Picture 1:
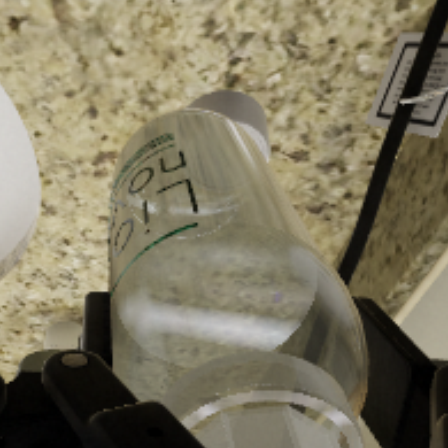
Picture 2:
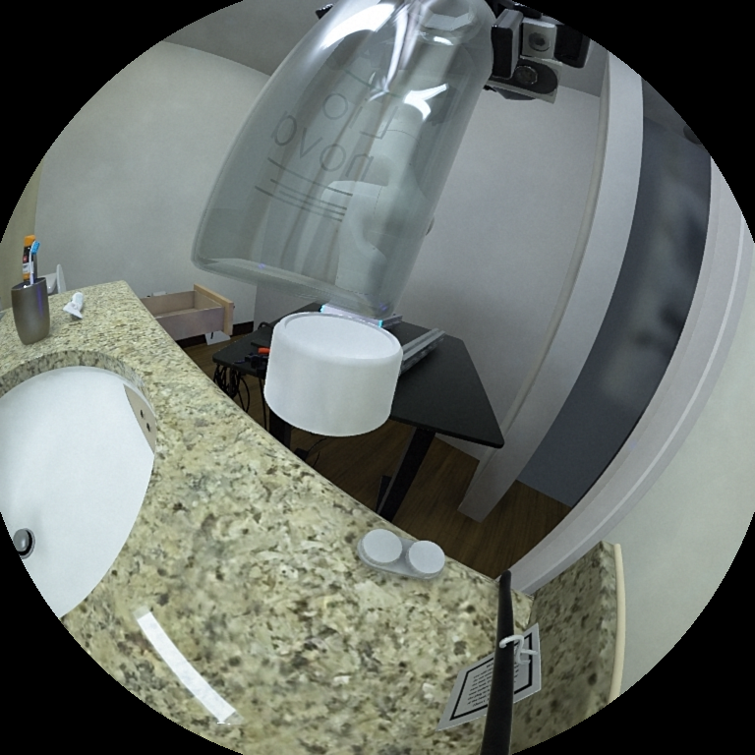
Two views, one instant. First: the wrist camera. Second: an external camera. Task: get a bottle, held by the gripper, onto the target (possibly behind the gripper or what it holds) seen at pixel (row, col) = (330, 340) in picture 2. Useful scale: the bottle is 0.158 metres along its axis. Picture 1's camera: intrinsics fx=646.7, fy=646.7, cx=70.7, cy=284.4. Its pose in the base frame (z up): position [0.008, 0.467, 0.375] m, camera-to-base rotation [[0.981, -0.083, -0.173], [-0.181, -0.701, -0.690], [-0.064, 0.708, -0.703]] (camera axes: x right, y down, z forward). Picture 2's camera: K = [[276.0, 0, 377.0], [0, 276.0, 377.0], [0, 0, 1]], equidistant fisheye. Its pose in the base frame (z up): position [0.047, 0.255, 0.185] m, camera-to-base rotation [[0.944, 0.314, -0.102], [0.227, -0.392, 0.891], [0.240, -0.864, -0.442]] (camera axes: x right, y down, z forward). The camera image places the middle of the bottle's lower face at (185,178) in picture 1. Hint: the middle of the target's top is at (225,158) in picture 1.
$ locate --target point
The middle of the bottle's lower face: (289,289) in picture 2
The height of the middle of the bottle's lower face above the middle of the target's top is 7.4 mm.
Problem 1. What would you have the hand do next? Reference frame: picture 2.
Tilt the bottle's rear end 7.8° left and 10.6° closer to the camera, pivoting on its leading end. Shift the bottle 14.9 mm right and 4.8 mm closer to the camera. Then push it straight on.
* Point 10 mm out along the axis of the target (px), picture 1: (228,174)
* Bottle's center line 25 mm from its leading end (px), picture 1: (192,206)
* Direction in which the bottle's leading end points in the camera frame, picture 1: [0.05, -0.53, 0.85]
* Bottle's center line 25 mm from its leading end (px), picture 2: (322,202)
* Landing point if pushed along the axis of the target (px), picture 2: (286,316)
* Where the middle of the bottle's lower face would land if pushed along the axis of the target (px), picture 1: (184,166)
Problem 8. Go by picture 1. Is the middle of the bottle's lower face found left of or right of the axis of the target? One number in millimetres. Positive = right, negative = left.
-15.7
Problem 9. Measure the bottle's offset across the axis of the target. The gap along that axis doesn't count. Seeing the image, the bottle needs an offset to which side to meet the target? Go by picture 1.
The right
